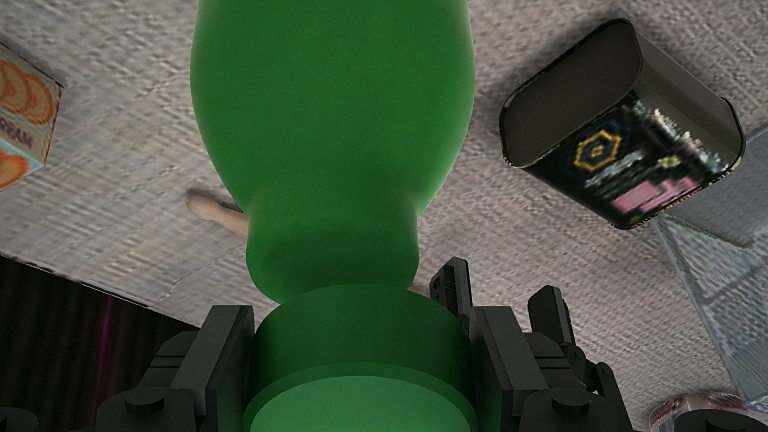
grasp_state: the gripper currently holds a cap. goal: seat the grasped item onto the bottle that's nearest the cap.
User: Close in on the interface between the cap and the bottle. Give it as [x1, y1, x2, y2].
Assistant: [180, 72, 540, 432]
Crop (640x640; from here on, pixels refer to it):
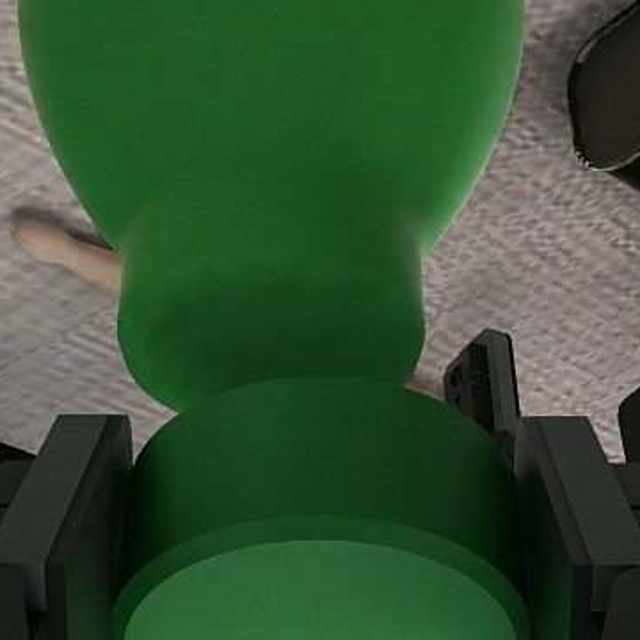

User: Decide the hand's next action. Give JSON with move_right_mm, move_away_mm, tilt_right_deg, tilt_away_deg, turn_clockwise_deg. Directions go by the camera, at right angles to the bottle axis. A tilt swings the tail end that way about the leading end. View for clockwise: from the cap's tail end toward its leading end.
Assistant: {"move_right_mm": -5.4, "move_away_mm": -0.1, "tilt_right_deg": 2, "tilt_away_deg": 9, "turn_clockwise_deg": 0}

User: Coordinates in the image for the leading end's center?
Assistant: (323, 505)

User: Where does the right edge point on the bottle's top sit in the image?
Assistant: (423, 354)

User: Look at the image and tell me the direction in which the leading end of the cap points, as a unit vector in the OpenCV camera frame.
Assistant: [0.00, -0.70, 0.72]

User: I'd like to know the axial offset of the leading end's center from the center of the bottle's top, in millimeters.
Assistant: 18.5 mm

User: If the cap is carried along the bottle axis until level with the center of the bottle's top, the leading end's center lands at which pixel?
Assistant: (321, 355)
